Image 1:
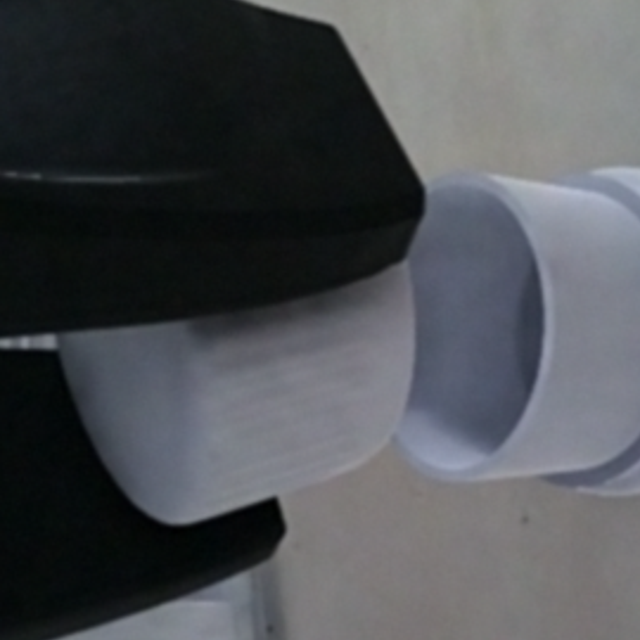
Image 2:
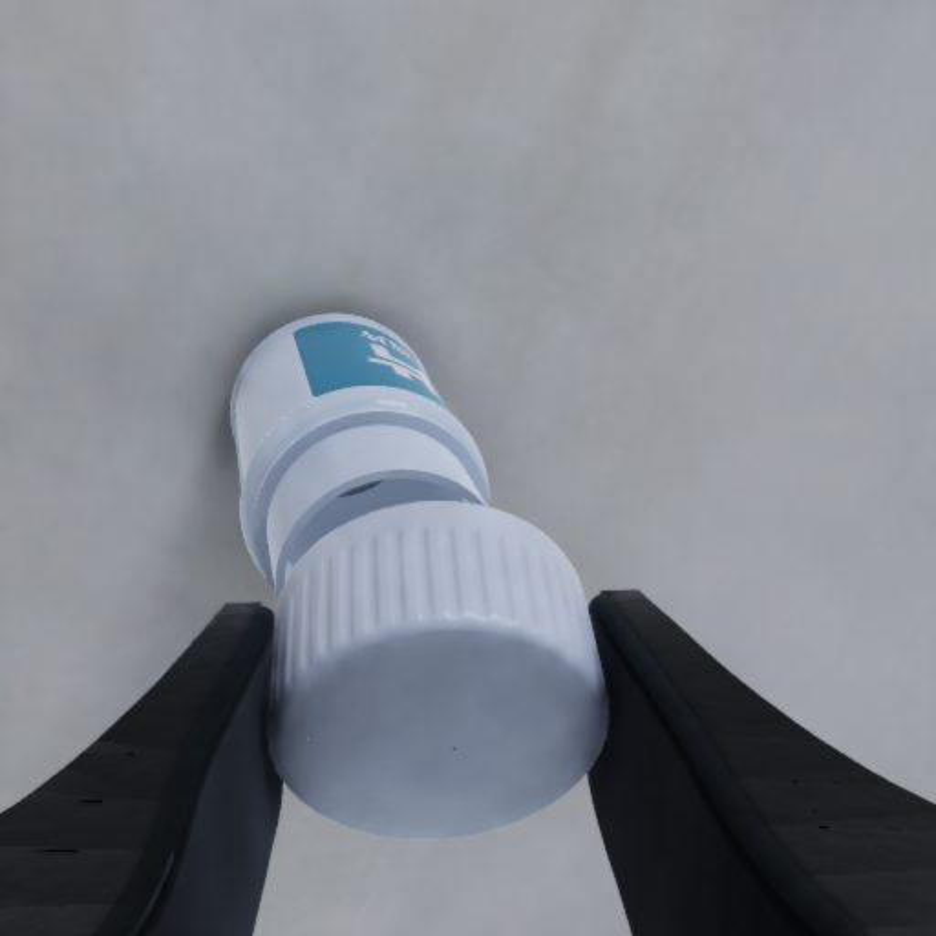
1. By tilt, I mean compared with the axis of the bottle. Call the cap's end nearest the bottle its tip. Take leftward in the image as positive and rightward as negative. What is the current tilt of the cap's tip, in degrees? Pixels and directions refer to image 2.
-12°
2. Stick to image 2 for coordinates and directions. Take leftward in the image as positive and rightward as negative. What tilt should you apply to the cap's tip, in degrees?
12°
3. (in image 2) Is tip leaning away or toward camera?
toward
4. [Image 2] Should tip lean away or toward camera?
away
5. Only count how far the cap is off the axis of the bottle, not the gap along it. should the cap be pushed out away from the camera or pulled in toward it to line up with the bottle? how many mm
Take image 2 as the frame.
pushed out away from the camera, 2.8 mm
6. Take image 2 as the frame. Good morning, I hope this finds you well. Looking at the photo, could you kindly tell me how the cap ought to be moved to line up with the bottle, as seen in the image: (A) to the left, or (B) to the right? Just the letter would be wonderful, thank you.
A
